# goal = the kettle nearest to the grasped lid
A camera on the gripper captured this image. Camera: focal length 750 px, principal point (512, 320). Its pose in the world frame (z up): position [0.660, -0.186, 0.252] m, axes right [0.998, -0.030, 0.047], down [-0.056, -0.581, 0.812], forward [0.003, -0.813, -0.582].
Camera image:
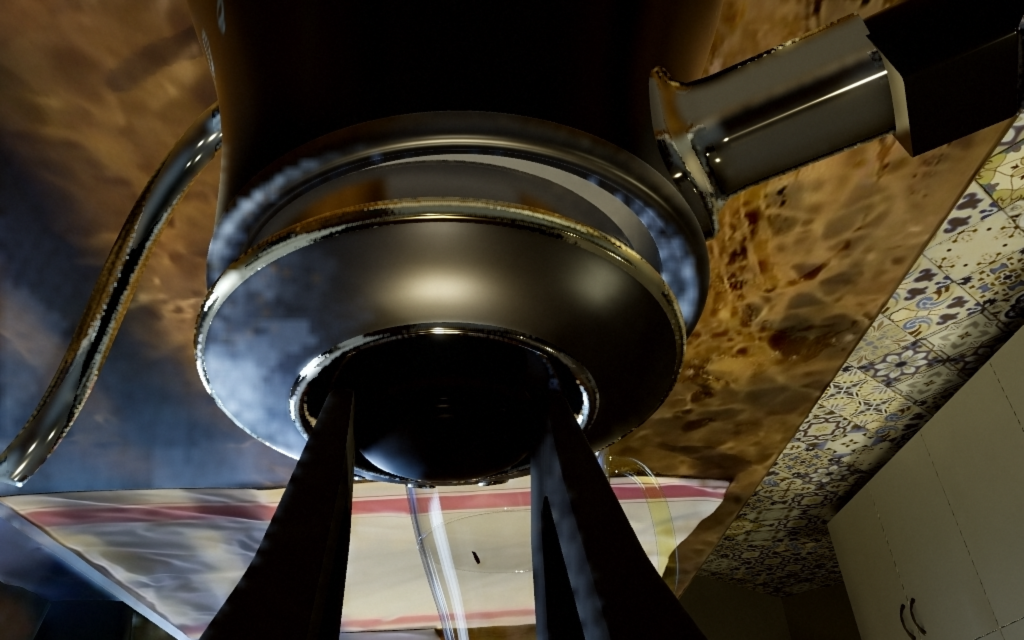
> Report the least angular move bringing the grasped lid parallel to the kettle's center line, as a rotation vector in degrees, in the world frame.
[2, 0, 0]

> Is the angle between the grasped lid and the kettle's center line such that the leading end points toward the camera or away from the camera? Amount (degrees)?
Away, 1.7°

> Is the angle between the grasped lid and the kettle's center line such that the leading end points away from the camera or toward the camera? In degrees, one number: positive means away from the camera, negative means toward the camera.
+1.7

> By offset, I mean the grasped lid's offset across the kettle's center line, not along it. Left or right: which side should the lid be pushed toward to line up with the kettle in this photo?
right

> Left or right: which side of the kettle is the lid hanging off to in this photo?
left

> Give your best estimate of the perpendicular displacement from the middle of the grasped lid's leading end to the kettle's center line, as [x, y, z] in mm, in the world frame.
[2.5, -6.9, 0.0]

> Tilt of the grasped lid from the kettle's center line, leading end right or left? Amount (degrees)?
Left, 0.2°

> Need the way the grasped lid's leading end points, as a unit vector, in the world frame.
[-0.01, -0.03, -1.00]

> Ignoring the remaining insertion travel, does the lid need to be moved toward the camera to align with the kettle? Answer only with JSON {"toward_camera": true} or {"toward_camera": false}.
{"toward_camera": false}

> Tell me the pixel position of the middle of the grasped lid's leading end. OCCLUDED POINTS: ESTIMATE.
(446, 309)

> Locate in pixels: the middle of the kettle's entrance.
(463, 323)

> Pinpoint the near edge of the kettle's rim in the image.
(465, 150)

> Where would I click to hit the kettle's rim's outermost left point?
(232, 324)

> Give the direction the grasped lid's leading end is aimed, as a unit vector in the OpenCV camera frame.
[-0.05, -0.79, 0.61]

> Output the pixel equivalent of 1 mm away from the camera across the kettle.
3.1

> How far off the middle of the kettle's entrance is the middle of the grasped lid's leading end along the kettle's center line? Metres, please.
0.0016 m

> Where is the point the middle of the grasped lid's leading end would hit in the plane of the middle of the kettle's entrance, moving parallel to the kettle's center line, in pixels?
(446, 301)

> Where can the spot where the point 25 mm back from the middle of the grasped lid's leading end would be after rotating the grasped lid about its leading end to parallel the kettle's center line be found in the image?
(446, 435)

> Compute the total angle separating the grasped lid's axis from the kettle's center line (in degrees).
1.7°
